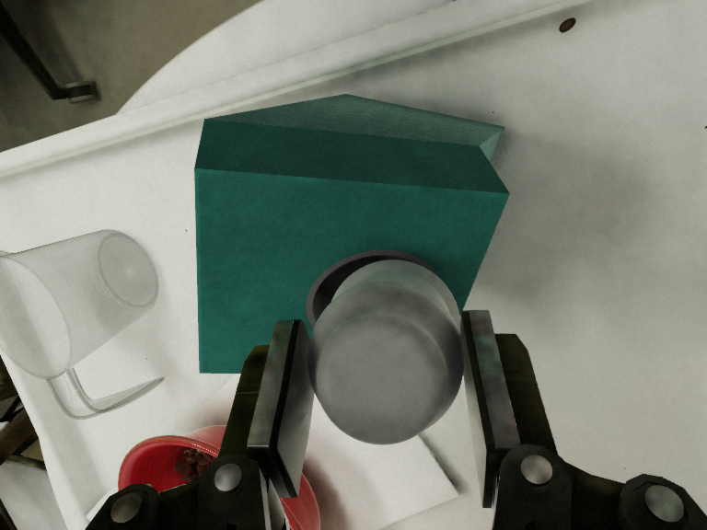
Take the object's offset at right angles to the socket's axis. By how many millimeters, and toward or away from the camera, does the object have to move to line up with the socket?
4.5 mm away from the camera.
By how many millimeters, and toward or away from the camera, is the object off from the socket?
4.5 mm toward the camera.
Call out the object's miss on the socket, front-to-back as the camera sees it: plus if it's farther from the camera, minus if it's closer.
-4.5 mm
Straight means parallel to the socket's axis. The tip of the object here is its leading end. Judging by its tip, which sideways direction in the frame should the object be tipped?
Left
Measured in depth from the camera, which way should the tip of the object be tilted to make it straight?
Toward the camera
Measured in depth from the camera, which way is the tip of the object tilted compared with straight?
Away from the camera
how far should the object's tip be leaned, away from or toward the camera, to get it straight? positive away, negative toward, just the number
-38°
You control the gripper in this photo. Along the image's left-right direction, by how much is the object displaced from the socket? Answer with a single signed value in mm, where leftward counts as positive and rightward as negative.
-4.6 mm
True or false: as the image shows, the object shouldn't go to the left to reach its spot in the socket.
False
